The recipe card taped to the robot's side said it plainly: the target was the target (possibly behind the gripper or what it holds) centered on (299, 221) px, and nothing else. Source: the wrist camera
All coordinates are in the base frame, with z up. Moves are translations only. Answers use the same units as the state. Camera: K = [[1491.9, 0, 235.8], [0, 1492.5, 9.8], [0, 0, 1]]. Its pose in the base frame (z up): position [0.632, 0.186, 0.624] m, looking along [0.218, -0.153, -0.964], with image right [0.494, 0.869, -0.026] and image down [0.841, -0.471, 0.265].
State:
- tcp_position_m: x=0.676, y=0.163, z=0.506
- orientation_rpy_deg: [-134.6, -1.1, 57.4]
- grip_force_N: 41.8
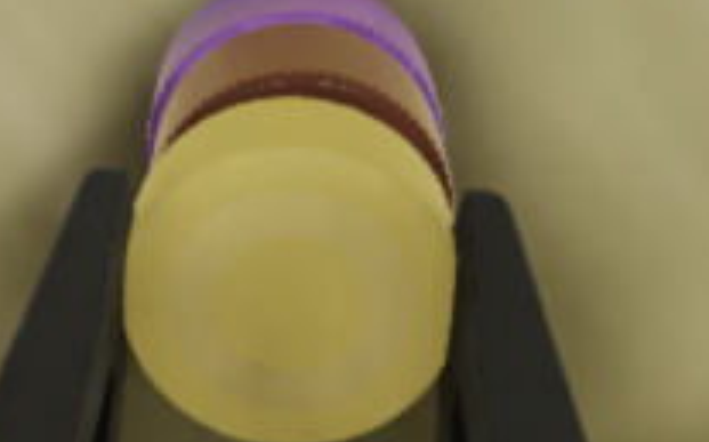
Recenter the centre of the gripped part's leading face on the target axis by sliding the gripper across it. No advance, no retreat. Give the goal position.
x=0.676, y=0.164, z=0.506
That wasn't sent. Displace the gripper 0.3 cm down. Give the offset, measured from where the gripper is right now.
x=0.000, y=0.000, z=-0.003
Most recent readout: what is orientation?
[-134.6, -1.1, 57.4]
